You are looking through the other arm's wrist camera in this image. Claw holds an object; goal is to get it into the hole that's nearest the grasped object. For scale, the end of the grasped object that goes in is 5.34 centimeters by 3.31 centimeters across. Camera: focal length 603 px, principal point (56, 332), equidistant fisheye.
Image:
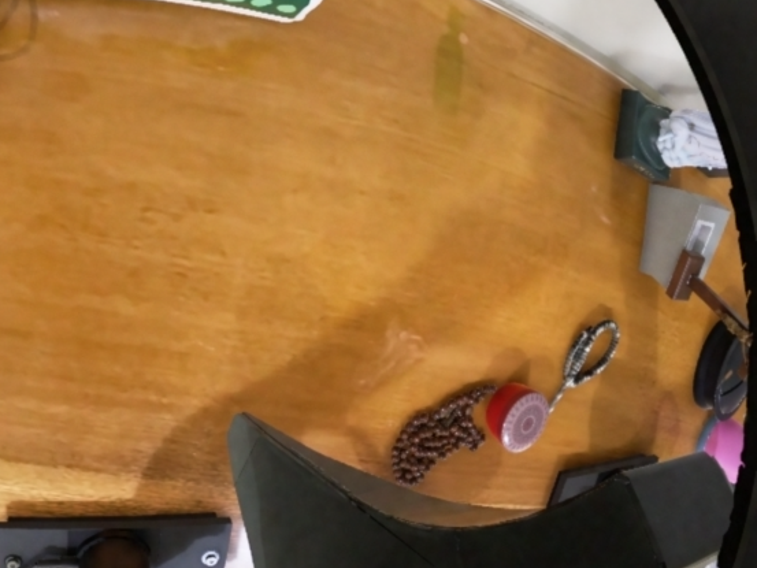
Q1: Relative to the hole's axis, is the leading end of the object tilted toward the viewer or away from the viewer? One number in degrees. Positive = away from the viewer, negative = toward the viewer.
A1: 3.9
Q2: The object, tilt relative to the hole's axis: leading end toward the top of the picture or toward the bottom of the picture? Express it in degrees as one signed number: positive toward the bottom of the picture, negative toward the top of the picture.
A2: 0.4
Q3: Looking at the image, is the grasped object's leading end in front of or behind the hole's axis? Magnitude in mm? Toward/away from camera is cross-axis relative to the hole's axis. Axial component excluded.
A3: Can't tell exactly from this view: somewhere between 12 mm in front and 1 mm behind. I'd look again from closer, or from another side.
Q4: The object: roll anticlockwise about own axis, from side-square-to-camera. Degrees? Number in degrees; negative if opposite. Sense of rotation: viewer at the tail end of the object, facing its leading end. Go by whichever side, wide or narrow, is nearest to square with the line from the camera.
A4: 18.8
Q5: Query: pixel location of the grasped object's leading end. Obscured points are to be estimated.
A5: (681, 272)
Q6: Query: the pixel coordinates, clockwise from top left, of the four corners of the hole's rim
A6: (697, 223), (712, 226), (693, 271), (678, 269)
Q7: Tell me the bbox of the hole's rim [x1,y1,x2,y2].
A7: [678, 223, 712, 271]
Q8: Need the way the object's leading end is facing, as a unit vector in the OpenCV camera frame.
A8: [0.11, -0.58, 0.81]
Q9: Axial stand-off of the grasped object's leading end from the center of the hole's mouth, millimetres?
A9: 3 mm
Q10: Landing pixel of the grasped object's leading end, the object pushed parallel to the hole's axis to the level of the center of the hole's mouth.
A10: (679, 270)
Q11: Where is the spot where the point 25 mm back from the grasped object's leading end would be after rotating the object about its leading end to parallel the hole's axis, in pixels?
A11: (696, 285)
